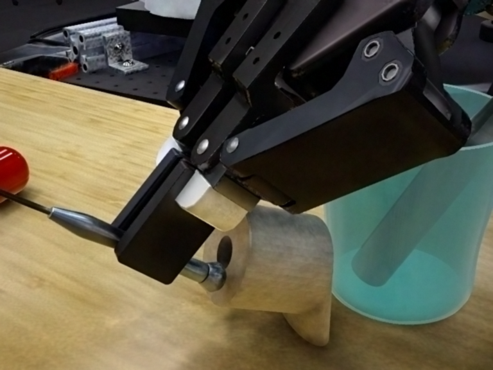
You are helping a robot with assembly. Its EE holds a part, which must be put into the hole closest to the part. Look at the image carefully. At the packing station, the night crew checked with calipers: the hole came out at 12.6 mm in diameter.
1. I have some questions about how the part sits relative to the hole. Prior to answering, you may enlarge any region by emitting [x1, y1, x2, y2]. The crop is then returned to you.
[140, 210, 290, 360]
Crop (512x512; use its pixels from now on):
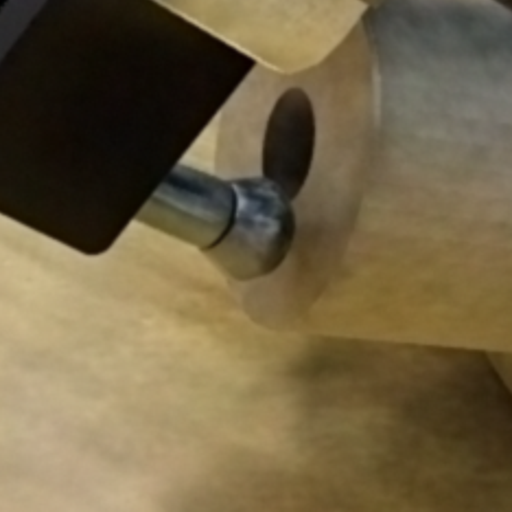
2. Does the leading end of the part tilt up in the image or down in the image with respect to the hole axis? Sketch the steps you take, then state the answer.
Leading end at (271, 238)
10 mm back along its center line: (195, 208)
If it were straight, that would be at (182, 227)
The difference has a component of 21.7 px up in the image
At about 10.0 px/mm, that's 21.7 / 10.0 = 2.2 mm
Its back end leans asin(2.2 / 10) = 13° that way, so its leading end points down in the image
So: Down
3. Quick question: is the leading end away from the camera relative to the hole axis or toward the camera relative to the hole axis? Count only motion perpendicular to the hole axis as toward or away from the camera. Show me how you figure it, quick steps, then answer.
Leading end at (271, 238), hole at (287, 145)
Gap along the axis ≈ 3.1 mm
Pushed straight in, it lands at (297, 241)
Its miss has a component of 21.7 px toward the camera
Scale that way ≈ 4.13 px/mm
Offset = 21.7 / 4.13 = 5.3 mm
So: Toward
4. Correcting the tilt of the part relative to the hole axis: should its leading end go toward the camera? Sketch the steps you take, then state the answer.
If it were straight, the part would be seen about 64° from end-on
It's seen about 55° from end-on
Its back end leans 64 - 55 = 9° toward the camera, so its leading end points away from the camera
So: Yes
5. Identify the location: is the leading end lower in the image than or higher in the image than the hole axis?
Lower
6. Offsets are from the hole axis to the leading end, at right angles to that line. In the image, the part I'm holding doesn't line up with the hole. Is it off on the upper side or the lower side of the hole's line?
lower
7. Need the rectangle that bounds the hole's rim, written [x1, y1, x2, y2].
[262, 87, 314, 204]
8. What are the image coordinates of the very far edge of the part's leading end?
(244, 232)
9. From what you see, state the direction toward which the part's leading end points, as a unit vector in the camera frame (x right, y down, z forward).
[0.74, 0.39, 0.55]
